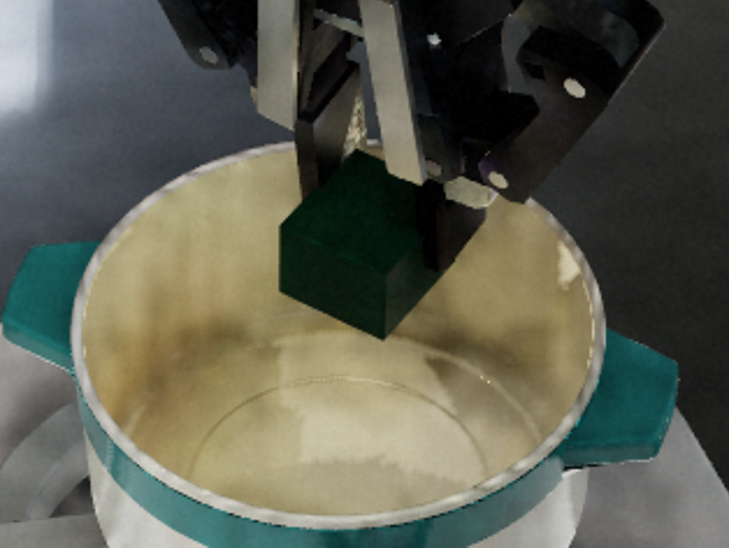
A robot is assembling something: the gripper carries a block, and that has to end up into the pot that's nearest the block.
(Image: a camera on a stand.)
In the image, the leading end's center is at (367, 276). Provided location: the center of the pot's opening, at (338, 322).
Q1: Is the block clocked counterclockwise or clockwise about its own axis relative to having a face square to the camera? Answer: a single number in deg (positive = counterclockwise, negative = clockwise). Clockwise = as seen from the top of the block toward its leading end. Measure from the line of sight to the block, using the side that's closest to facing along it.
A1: -32

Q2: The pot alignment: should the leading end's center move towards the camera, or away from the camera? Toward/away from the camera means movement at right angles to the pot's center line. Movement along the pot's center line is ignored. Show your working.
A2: Leading end at (367, 276), pot at (338, 322)
Gap along the axis ≈ 2.4 mm
Pushed straight in, it lands at (367, 283)
Its miss has a component of 38.0 px away from the camera
Scale that way ≈ 3.04 px/mm
Offset = 38.0 / 3.04 = 12.5 mm
So: Towards

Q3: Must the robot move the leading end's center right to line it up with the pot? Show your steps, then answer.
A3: Leading end at (367, 276), pot at (338, 322)
Gap along the axis ≈ 2.4 mm
Pushed straight in, it lands at (367, 283)
Its miss has a component of 29.6 px right
Scale that way ≈ 4.25 px/mm
Offset = 29.6 / 4.25 = 7.0 mm
So: No
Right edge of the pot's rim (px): (595, 320)
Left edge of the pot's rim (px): (80, 323)
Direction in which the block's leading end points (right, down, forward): [0.00, 0.74, 0.67]
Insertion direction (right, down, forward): [0.02, 0.74, 0.67]
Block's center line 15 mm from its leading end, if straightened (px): (367, 231)
